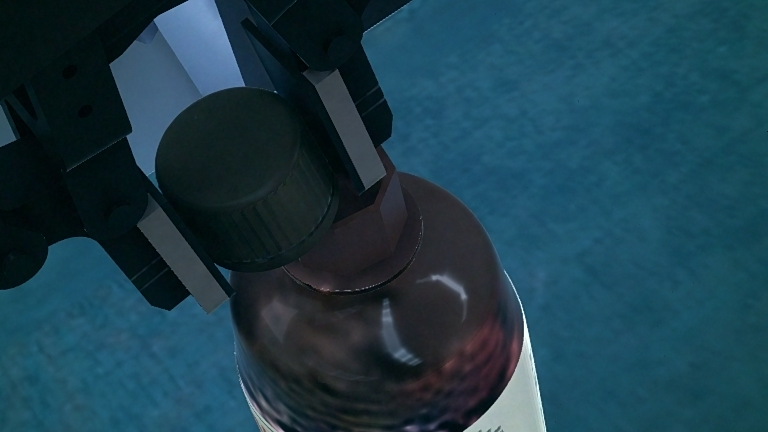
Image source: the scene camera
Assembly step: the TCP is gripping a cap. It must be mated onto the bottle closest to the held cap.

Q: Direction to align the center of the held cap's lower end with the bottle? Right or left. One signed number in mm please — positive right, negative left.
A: 14.1

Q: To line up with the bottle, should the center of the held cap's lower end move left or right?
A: right

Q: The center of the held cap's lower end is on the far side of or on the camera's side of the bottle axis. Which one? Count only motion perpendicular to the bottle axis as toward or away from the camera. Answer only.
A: camera's side

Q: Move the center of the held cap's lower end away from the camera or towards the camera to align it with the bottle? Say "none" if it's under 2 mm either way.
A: away

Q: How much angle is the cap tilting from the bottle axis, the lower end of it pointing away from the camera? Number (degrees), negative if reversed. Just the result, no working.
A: -3

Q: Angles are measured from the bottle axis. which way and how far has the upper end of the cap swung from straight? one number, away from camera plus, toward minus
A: +3°

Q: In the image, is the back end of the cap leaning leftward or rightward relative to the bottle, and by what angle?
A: Leftward, 8°

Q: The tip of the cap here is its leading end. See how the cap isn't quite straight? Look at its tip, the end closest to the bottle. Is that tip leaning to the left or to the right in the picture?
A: Right
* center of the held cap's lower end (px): (264, 206)
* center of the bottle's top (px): (331, 176)
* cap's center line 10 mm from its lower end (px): (245, 176)
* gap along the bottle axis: 4.4 mm
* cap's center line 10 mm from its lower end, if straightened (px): (252, 175)
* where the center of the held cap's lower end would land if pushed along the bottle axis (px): (269, 219)
